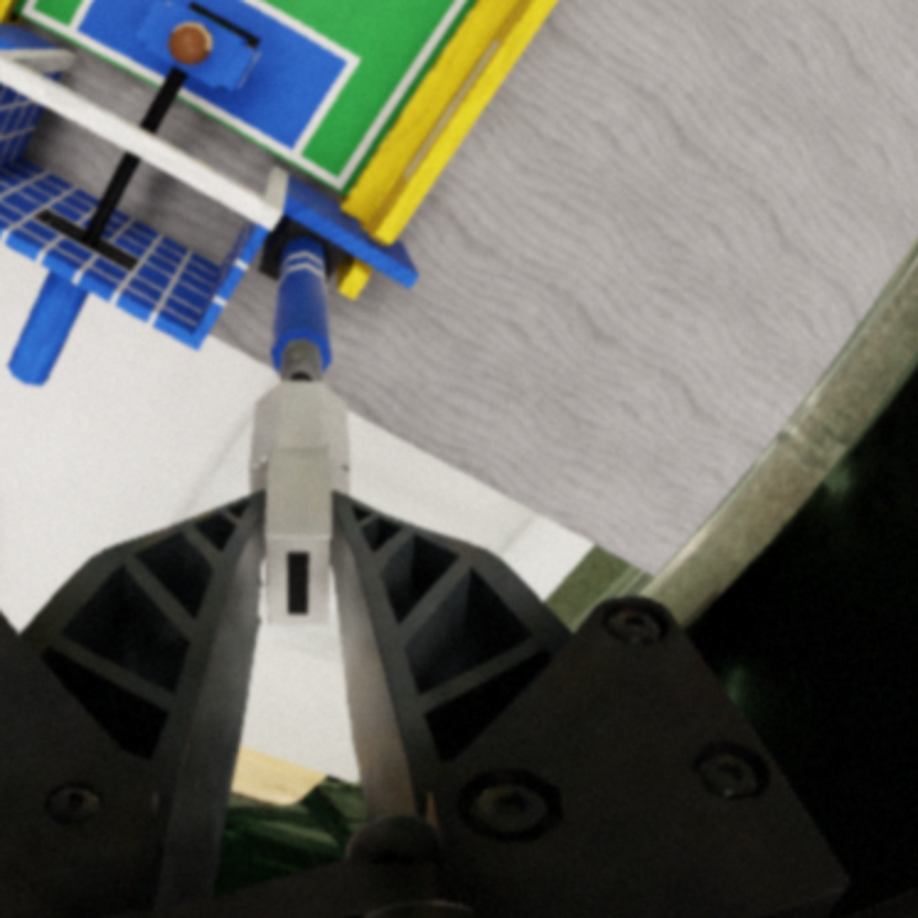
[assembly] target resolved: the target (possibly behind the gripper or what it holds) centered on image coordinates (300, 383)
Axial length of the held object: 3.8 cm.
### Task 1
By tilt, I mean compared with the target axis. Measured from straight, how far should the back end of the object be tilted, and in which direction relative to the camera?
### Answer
11°, toward the camera
